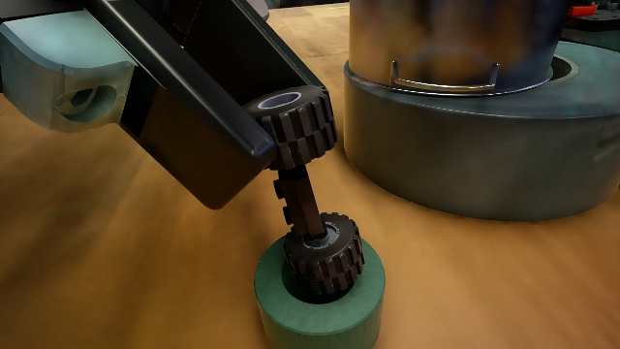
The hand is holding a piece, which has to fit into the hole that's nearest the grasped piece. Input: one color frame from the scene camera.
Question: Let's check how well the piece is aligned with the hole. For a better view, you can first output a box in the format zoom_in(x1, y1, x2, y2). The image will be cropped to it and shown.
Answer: zoom_in(180, 20, 500, 340)
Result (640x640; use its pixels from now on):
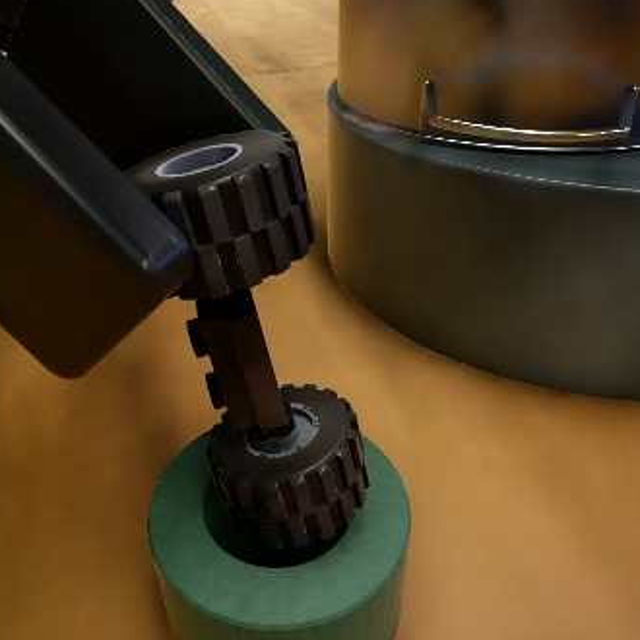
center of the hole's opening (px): (277, 500)
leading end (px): (297, 489)
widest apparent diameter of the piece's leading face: 147 px
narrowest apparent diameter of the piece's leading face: 108 px
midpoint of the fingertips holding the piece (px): (194, 258)
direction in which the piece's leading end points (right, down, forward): [0.24, 0.85, 0.47]
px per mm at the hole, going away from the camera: 5.6
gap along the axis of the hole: 2.4 mm
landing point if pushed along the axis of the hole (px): (297, 501)
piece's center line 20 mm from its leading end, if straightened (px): (292, 381)
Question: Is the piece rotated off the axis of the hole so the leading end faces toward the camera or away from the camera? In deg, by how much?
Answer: 4.5 degrees toward
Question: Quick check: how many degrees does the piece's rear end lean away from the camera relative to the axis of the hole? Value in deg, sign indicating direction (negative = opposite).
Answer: +4.5
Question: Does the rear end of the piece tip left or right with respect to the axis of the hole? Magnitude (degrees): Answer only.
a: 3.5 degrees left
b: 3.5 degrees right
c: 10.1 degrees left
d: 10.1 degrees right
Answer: c
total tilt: 11.1 degrees
